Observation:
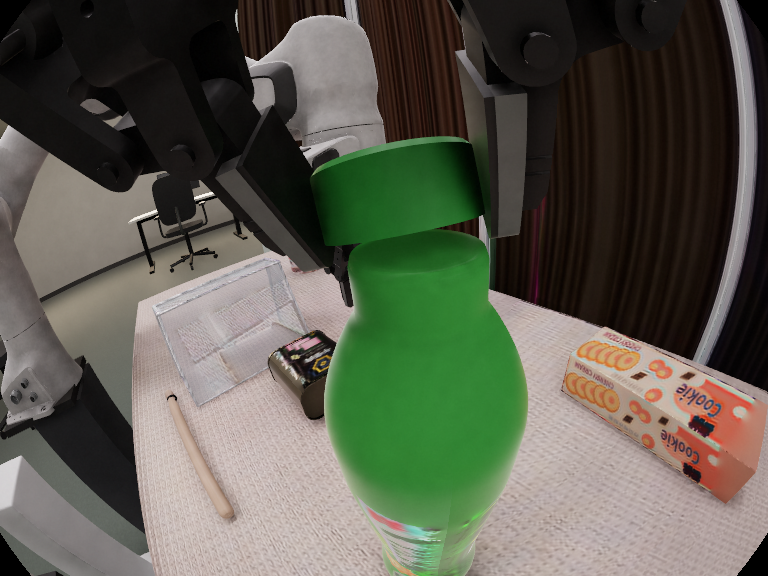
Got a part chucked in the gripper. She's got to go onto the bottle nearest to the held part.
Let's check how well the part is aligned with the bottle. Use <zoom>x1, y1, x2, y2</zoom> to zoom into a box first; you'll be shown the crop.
<zoom>290, 100, 550, 360</zoom>
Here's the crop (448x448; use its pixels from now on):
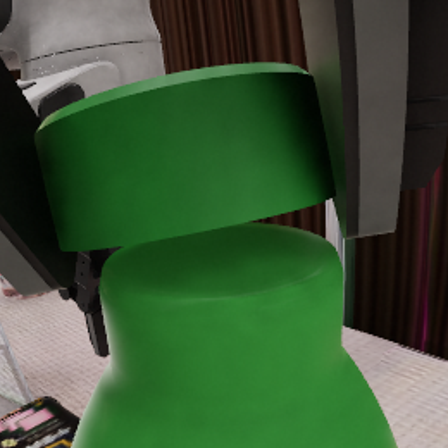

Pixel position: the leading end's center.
[197, 216]

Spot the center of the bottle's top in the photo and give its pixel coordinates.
[219, 254]

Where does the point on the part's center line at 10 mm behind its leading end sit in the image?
[183, 148]

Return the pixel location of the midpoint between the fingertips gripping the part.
[189, 189]

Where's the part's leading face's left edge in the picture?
[64, 244]

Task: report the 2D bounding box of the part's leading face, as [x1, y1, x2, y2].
[61, 190, 336, 251]

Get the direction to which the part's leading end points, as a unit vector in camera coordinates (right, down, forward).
[0.21, 0.94, 0.26]

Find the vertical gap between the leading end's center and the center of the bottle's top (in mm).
4.5 mm

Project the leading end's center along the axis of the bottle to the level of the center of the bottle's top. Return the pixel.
[200, 245]

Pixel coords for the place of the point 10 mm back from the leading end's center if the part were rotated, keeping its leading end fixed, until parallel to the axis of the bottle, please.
[191, 147]

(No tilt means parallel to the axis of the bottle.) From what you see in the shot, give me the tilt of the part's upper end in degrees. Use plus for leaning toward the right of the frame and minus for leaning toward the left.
-7°

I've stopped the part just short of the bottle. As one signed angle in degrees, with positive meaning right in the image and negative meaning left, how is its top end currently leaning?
-7°

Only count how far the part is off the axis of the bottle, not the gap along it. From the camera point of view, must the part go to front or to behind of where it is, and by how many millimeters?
To front, 4.7 mm

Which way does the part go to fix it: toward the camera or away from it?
Toward the camera, 4.7 mm.

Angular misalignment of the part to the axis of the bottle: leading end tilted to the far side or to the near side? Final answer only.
near side

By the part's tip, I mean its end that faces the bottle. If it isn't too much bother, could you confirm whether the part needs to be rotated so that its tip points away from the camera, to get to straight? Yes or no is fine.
Yes
